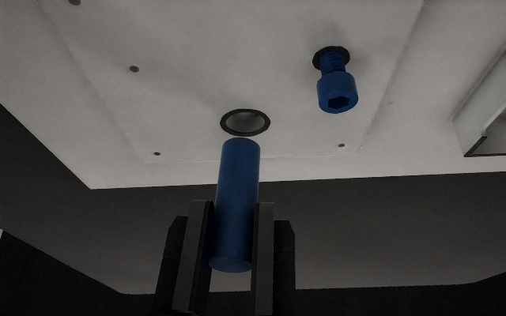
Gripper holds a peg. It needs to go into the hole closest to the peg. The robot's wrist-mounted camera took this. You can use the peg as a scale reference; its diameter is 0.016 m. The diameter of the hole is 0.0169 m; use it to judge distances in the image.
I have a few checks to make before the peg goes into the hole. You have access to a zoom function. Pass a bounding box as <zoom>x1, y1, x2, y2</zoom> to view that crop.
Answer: <zoom>110, 66, 360, 316</zoom>
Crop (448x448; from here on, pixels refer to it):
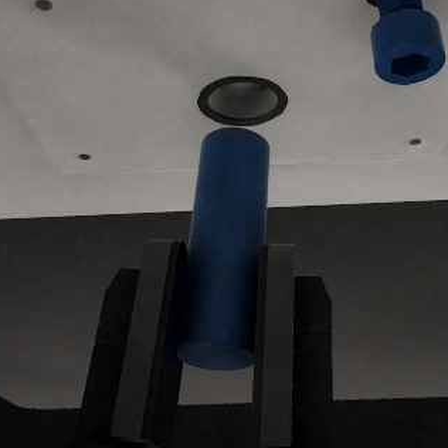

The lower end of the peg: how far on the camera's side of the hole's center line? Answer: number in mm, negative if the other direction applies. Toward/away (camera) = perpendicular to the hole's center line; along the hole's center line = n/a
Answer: 2

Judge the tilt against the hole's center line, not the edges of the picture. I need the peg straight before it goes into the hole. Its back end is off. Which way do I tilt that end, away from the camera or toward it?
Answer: Away from the camera.

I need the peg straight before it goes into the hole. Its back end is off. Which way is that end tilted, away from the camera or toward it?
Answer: Toward the camera.

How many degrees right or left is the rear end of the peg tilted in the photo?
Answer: 5° left.

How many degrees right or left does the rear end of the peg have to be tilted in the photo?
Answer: 5° right.

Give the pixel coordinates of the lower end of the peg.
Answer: [235, 147]

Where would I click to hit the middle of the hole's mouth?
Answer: [243, 102]

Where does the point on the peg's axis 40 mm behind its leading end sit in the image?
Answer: [220, 309]

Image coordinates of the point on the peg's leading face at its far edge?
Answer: [236, 167]

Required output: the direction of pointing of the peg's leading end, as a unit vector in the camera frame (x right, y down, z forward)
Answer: [0.06, -0.81, 0.58]

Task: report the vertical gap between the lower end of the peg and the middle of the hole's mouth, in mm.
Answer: 13 mm

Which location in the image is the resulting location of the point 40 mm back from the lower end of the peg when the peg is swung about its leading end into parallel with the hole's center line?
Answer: [238, 318]

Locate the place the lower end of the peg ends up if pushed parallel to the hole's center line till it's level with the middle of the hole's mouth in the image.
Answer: [234, 98]
